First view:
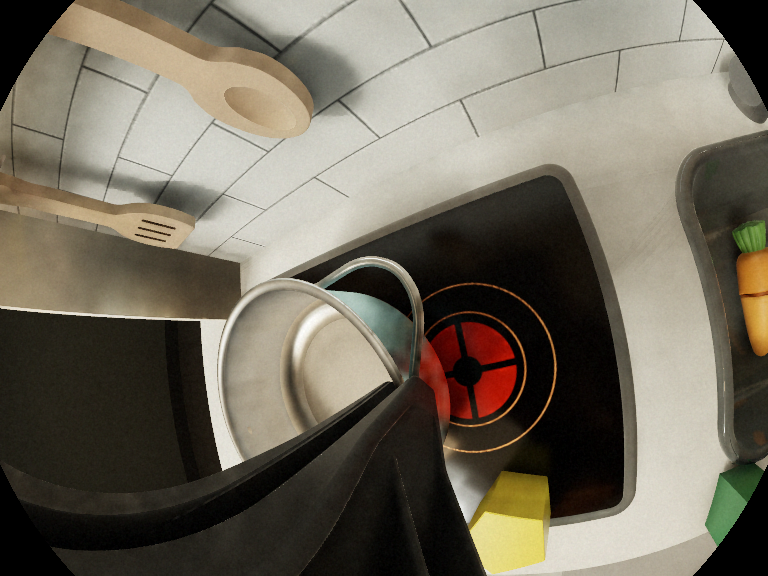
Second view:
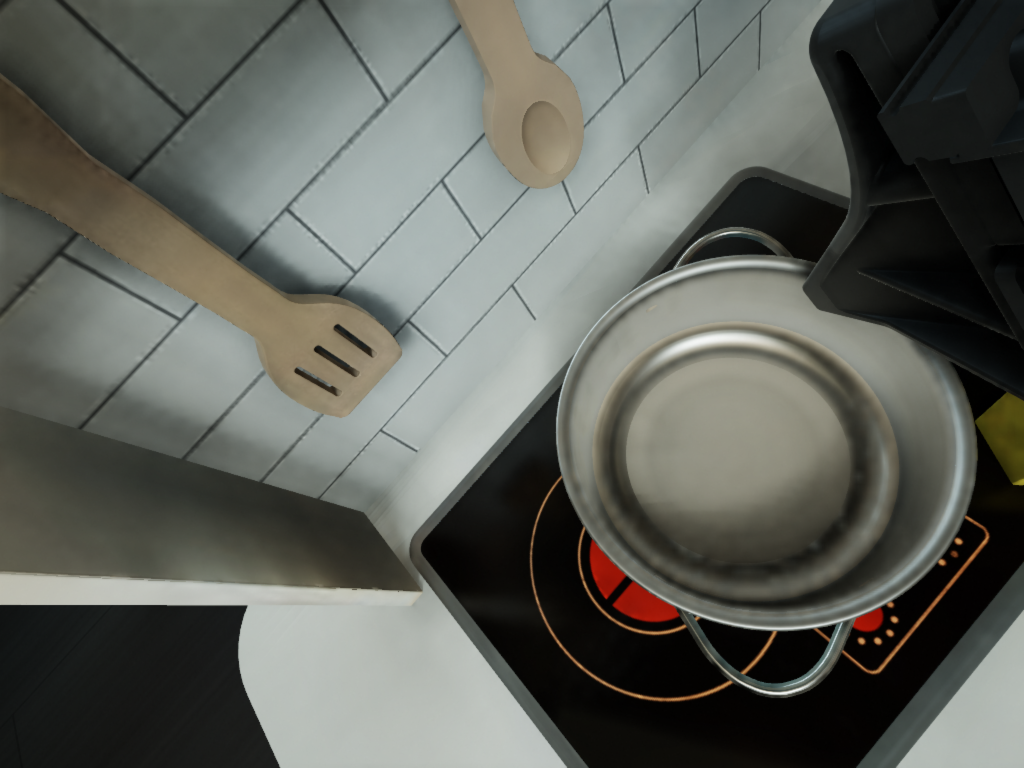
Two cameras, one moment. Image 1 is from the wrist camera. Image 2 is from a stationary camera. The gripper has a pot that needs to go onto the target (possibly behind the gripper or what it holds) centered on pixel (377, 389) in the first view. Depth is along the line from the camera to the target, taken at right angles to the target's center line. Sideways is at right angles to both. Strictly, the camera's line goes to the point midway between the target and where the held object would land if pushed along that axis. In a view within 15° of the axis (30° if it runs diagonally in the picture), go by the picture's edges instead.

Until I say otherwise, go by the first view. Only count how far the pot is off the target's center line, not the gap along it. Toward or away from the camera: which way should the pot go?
Toward the camera

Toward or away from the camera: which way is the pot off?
Away from the camera

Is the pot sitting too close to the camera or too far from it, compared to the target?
Too far

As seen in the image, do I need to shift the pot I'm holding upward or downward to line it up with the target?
downward

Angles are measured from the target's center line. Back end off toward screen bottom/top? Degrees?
Toward screen bottom, 6°
